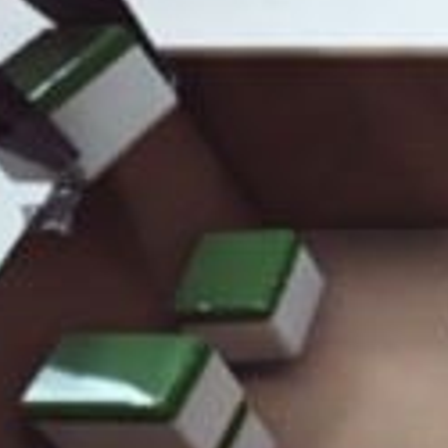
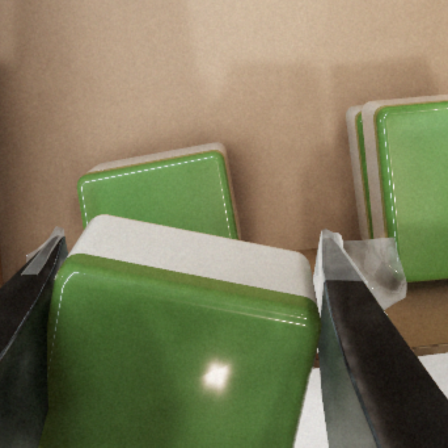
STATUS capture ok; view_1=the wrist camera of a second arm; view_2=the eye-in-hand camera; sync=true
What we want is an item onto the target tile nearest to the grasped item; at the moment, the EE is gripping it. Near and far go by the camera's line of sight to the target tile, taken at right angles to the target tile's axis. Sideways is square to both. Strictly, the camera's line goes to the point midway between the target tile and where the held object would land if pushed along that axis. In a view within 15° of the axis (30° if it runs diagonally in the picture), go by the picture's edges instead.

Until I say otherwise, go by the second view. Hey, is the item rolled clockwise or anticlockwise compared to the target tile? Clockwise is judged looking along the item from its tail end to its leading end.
clockwise

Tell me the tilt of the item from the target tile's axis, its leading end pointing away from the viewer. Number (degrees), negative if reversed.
-9

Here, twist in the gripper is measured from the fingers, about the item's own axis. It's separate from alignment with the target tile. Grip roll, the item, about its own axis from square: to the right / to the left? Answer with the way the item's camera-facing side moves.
right
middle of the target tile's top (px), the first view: x=230, y=267
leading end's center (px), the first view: x=100, y=145
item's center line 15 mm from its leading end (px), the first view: x=54, y=90
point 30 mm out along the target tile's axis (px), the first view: x=171, y=179
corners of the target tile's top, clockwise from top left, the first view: x=201, y=230, x=294, y=226, x=261, y=307, x=163, y=311
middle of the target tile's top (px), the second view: x=157, y=221
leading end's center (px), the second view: x=187, y=305
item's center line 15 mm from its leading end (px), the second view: x=177, y=358
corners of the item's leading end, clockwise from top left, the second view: x=94, y=208, x=310, y=250, x=277, y=399, x=68, y=358
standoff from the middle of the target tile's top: 47.9 mm
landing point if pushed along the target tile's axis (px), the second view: x=204, y=230
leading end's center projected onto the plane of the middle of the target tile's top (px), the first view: x=206, y=292
